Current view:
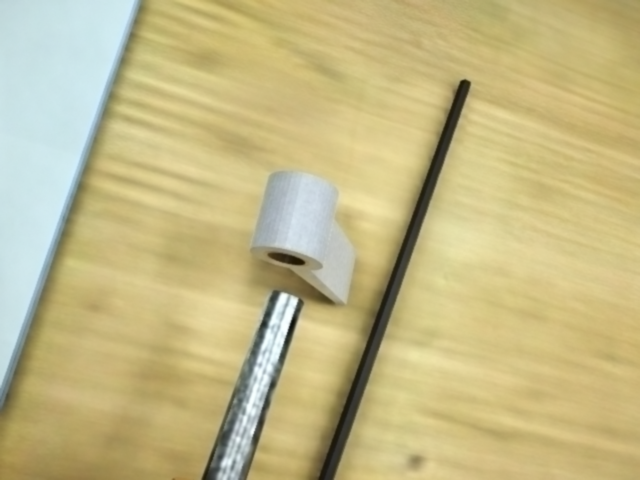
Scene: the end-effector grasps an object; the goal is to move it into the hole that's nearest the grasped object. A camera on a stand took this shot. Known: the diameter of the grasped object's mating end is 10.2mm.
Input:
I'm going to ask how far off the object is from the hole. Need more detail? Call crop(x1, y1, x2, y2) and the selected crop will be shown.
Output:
crop(170, 230, 400, 460)
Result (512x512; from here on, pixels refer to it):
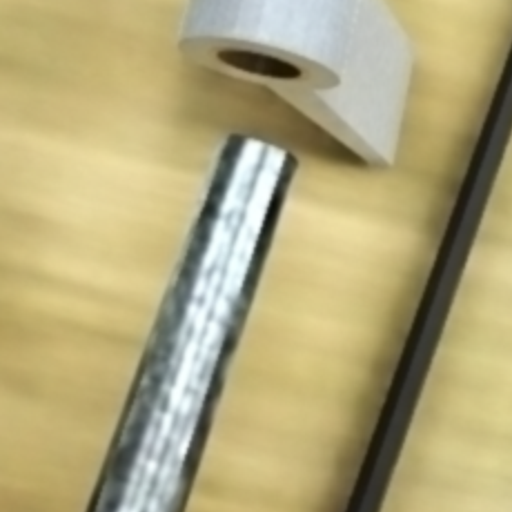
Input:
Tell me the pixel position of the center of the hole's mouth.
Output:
(259, 64)
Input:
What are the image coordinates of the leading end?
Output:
(259, 150)
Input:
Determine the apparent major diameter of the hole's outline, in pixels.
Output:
87
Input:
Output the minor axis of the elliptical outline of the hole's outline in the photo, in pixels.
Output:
20
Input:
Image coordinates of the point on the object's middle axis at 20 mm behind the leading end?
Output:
(205, 309)
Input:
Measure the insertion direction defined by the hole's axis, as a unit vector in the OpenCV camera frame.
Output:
[0.21, -0.94, 0.28]
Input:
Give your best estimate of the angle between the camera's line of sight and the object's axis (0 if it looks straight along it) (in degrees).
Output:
75
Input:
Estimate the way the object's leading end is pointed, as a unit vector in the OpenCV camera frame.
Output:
[0.29, -0.88, 0.38]
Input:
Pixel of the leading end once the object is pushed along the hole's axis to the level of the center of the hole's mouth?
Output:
(279, 65)
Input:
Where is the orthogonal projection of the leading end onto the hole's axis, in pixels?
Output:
(239, 148)
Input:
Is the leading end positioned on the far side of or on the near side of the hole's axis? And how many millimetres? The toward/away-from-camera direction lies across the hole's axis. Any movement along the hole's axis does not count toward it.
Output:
2 mm to the near side
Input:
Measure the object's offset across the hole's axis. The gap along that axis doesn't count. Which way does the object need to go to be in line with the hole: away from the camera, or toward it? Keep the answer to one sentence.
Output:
It needs to go away from the camera.
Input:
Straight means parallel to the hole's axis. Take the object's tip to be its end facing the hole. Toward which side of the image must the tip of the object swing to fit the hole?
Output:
Left
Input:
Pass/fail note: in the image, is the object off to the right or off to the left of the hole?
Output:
Off to the right
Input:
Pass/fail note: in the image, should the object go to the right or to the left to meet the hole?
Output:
To the left
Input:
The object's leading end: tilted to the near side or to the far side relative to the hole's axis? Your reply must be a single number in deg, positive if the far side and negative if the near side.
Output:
6
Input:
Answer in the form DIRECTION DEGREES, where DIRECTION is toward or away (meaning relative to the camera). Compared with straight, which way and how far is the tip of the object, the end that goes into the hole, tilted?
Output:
away 6
